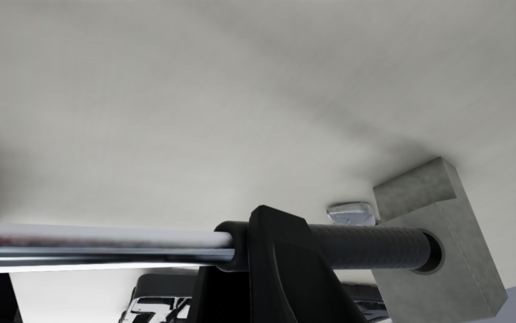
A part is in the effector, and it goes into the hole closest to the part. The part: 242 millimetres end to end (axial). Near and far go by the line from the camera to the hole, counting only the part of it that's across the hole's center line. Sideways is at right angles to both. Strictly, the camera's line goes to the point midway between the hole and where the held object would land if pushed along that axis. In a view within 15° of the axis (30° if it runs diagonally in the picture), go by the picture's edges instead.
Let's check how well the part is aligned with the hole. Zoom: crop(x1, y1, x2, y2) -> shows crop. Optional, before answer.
crop(330, 163, 490, 323)
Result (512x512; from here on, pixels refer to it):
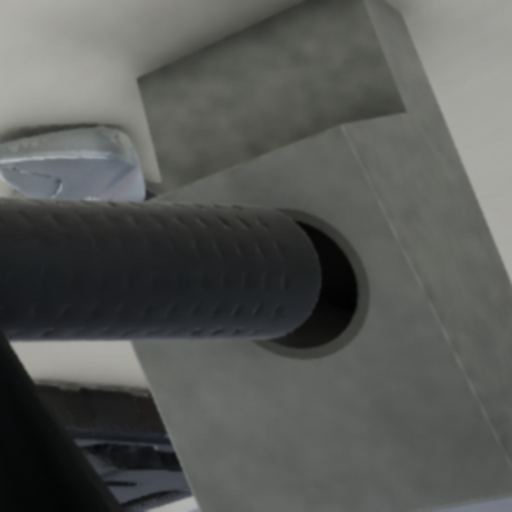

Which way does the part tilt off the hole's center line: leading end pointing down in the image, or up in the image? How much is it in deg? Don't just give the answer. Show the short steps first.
Leading end at (259, 271)
50 mm back along its center line: (100, 269)
If it were straight, that would be at (128, 324)
The difference has a component of 61.8 px up in the image
At about 7.44 px/mm, that's 61.8 / 7.44 = 8.3 mm
Its back end leans asin(8.3 / 50) = 10° that way, so its leading end points down in the image
Answer: down, 10 degrees

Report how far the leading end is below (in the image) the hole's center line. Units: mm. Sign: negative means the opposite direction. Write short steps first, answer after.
Leading end at (259, 271), hole at (289, 283)
Gap along the axis ≈ 17.2 mm
Pushed straight in, it lands at (293, 257)
Its miss has a component of 22.5 px up in the image
Scale that way ≈ 5.89 px/mm
Offset = 22.5 / 5.89 = 3.8 mm
Answer: -3.8

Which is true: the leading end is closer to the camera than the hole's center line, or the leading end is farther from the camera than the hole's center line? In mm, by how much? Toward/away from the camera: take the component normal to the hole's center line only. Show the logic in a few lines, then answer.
Leading end at (259, 271), hole at (289, 283)
Gap along the axis ≈ 17.2 mm
Pushed straight in, it lands at (293, 257)
Its miss has a component of 16.8 px closer to the camera
Scale that way ≈ 5.3 px/mm
Offset = 16.8 / 5.3 = 3.2 mm
Answer: closer, 3.2 mm

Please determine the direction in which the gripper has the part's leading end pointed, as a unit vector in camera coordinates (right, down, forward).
[0.73, 0.16, 0.66]

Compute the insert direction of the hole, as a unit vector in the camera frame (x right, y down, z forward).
[0.68, 0.02, 0.74]

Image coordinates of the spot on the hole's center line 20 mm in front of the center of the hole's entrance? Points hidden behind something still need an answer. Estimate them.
(248, 301)
